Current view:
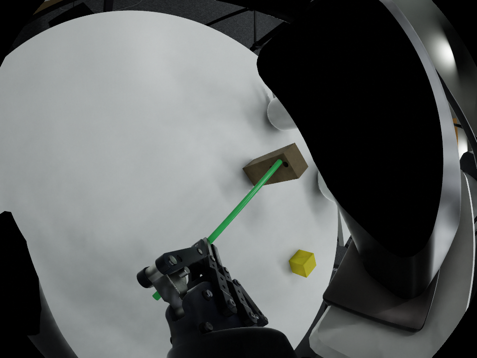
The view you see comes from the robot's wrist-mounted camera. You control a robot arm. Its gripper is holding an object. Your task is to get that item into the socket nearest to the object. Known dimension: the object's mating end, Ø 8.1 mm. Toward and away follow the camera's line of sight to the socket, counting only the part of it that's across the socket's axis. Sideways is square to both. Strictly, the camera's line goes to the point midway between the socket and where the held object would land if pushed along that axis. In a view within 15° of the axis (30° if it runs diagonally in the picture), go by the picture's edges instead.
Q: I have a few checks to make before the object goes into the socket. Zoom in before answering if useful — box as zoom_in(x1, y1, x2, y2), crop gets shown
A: zoom_in(230, 100, 330, 200)
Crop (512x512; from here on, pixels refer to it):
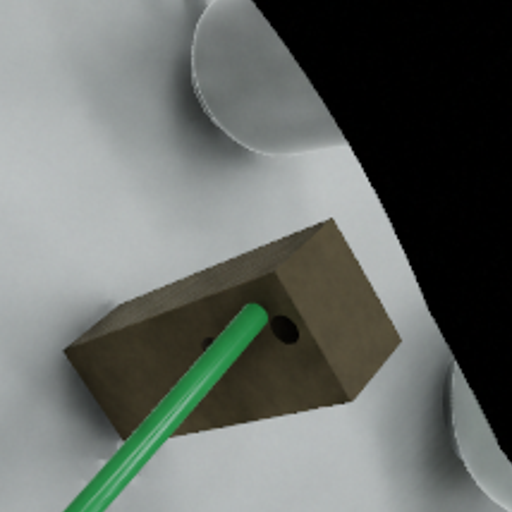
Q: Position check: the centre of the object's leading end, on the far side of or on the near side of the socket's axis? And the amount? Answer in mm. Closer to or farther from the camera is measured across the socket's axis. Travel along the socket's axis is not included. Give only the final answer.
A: 0.4 mm to the far side
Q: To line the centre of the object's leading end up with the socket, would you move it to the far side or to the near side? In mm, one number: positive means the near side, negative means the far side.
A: 0.4
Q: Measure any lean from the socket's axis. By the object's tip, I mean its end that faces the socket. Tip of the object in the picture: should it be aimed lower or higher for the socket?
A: lower
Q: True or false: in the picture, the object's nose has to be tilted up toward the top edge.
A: False
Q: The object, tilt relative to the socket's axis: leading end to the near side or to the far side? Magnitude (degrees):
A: 3 degrees to the near side
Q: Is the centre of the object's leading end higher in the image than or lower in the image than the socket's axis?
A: higher
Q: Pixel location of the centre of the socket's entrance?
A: (284, 329)
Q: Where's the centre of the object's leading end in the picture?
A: (256, 314)
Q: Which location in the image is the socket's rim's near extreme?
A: (293, 321)
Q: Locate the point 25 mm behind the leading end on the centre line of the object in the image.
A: (210, 367)
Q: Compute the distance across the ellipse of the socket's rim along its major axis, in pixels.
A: 34
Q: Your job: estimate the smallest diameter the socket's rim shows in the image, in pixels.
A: 23
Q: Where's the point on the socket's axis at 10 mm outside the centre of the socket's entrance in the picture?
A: (266, 347)
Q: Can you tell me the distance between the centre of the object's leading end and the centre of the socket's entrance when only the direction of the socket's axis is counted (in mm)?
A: 3.4
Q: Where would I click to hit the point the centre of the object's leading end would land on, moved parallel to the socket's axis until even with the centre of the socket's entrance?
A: (262, 308)
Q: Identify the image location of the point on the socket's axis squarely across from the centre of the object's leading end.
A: (278, 335)
